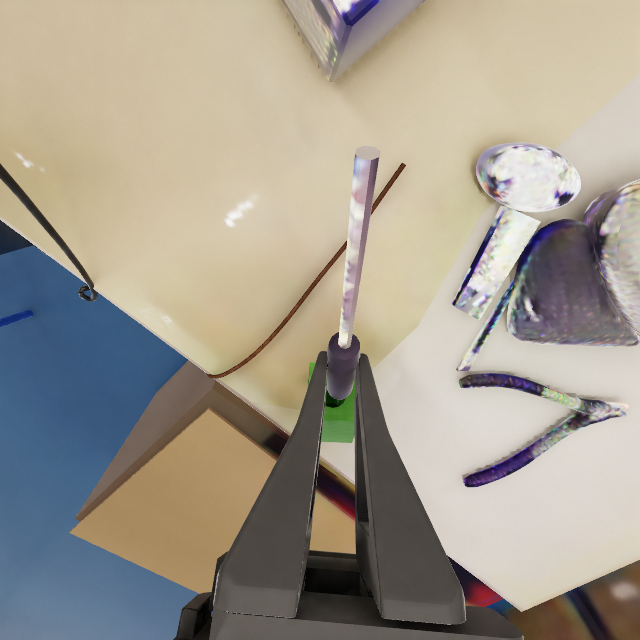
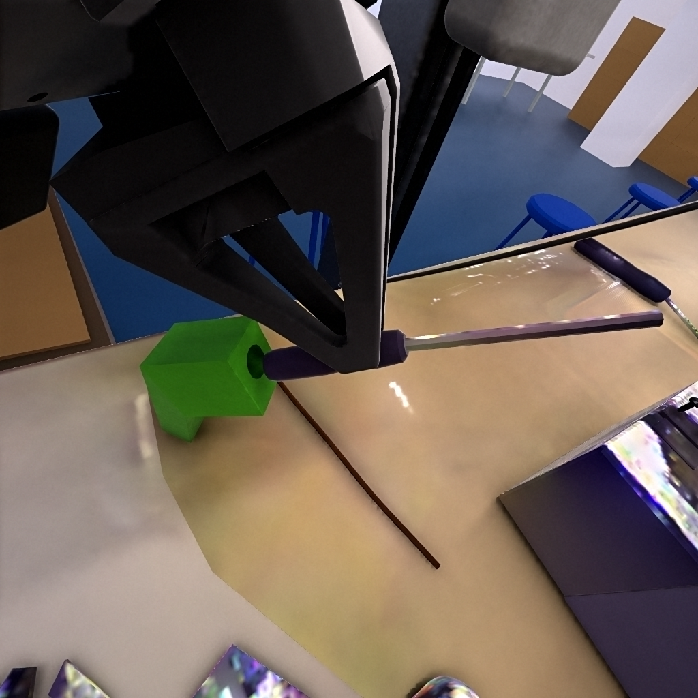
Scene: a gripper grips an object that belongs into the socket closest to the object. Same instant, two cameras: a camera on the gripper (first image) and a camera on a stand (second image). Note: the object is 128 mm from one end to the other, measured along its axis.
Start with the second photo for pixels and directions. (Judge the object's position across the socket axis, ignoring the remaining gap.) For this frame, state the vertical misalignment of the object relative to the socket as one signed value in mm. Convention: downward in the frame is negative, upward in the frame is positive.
-2.2 mm
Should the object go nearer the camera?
No
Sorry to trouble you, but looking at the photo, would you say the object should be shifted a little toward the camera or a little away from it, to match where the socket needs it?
away
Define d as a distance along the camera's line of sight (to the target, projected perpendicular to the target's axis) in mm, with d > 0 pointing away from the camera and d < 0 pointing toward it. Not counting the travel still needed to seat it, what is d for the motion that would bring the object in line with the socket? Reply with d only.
2.1
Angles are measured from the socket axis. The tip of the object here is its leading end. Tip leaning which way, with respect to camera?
Away from the camera.
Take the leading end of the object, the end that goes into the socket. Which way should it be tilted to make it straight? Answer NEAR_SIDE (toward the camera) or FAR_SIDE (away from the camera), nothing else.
NEAR_SIDE
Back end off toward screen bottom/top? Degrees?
Toward screen top, 4.0°
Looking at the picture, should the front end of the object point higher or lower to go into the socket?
higher
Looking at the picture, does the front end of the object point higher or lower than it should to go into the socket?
lower
